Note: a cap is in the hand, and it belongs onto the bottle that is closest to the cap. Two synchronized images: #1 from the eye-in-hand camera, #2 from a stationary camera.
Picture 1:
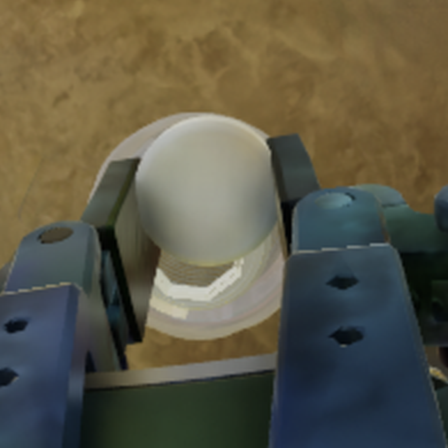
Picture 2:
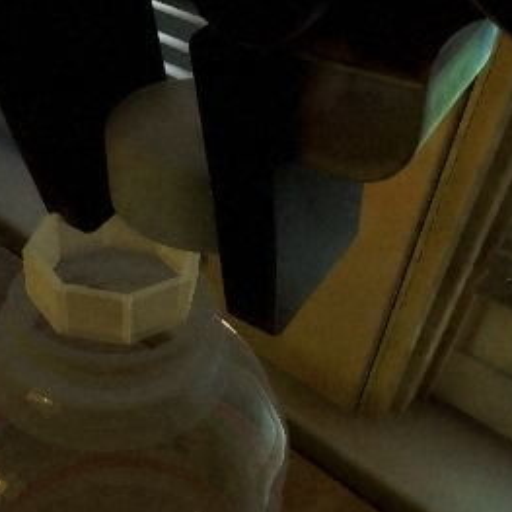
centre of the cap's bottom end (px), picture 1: (209, 186)
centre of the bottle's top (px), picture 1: (192, 249)
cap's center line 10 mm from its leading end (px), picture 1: (207, 195)
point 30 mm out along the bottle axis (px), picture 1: (185, 276)
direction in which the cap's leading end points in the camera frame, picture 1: [0.00, -0.09, 1.00]
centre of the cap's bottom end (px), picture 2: (215, 191)
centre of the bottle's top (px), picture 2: (116, 245)
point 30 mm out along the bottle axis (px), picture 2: (118, 5)
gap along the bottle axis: 6.1 mm
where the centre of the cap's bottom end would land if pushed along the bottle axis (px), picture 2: (210, 228)
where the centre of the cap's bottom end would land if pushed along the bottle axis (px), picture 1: (210, 184)

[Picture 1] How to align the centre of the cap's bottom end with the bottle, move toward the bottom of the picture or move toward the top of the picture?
down

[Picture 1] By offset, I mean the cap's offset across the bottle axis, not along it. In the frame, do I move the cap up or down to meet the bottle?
down

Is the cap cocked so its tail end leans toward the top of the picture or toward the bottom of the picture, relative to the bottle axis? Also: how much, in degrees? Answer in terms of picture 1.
7° down
